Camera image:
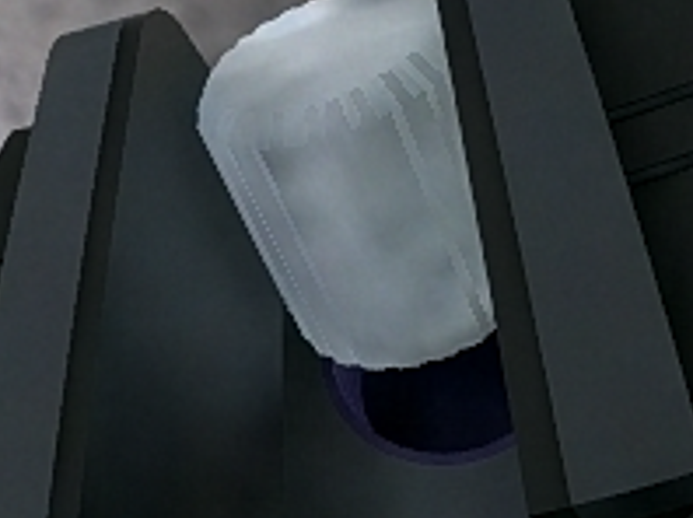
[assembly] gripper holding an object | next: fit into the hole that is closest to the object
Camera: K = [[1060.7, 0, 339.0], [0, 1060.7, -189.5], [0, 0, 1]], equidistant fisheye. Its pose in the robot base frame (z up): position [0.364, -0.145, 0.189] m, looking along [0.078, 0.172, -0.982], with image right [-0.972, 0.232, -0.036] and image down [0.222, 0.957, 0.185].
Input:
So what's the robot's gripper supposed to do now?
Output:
Swing the object's rear end 31° nearer to the camera, pivoting on its leading end. Then push it straight in.
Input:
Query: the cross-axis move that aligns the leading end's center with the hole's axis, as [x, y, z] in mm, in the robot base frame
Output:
[0.3, 0.0, 0.1]
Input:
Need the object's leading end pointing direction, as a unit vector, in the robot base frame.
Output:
[-0.12, 0.99, -0.05]
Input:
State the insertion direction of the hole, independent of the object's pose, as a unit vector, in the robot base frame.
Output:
[0.00, 0.84, -0.54]
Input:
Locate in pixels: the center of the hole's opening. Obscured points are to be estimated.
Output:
(447, 343)
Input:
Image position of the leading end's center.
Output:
(423, 280)
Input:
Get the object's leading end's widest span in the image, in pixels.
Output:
263
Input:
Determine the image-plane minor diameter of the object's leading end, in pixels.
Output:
155
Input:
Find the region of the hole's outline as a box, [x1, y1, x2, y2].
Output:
[332, 238, 564, 453]
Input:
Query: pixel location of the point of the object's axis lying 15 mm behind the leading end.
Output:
(351, 114)
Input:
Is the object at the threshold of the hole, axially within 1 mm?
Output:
no
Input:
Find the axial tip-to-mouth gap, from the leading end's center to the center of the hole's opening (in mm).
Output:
15
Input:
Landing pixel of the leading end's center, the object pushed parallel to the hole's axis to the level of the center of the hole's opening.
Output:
(450, 341)
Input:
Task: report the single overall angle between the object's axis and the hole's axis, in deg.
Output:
31
